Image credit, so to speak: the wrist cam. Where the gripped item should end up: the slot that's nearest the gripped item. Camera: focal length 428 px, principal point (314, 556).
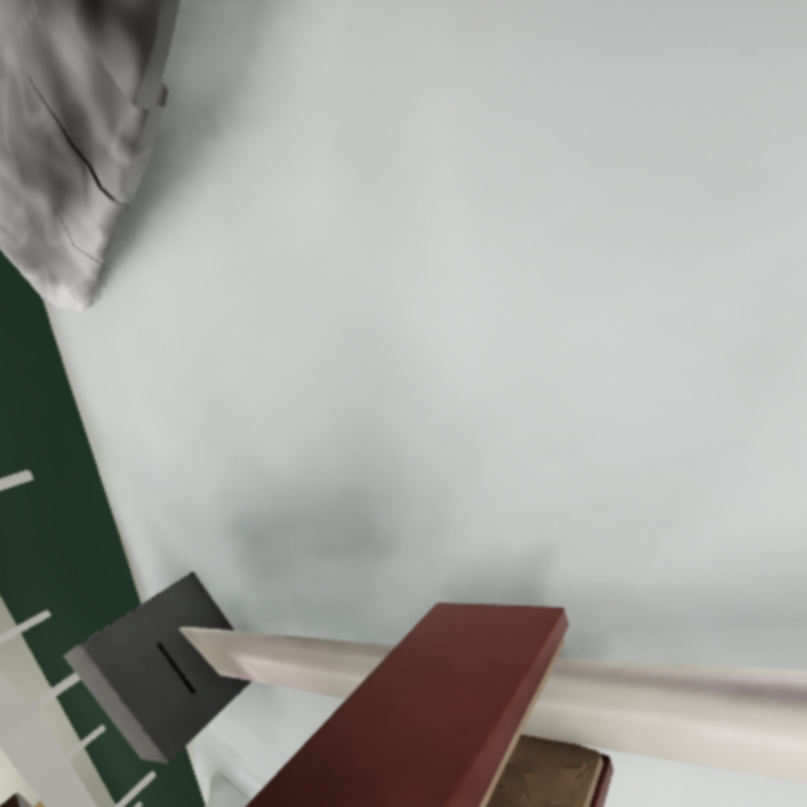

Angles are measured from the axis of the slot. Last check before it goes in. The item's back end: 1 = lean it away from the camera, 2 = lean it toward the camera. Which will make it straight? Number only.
2

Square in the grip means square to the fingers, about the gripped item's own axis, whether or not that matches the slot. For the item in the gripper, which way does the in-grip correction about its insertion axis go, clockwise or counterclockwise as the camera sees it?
clockwise

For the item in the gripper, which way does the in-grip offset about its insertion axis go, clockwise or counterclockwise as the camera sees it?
counterclockwise

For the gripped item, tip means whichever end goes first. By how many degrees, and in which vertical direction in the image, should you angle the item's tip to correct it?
13° down

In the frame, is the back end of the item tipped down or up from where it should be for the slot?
down

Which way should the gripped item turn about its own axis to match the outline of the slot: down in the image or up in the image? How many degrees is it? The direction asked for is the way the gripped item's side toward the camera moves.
Up, 10°

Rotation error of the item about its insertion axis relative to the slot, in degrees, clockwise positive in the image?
-10

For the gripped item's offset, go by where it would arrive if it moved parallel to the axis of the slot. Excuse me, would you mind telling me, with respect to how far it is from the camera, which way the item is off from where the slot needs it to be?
Too far from the camera

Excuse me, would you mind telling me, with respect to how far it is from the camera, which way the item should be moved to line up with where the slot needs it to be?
Nearer the camera
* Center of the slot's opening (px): (176, 669)
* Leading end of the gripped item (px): (200, 651)
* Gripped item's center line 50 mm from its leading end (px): (287, 662)
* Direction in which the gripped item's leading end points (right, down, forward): [-0.70, 0.10, 0.71]
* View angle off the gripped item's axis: 30°
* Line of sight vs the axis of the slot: 21°
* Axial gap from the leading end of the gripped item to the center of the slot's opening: 18.0 mm
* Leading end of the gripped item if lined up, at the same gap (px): (194, 664)
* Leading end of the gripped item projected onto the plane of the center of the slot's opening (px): (182, 657)
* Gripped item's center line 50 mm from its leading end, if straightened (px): (269, 628)
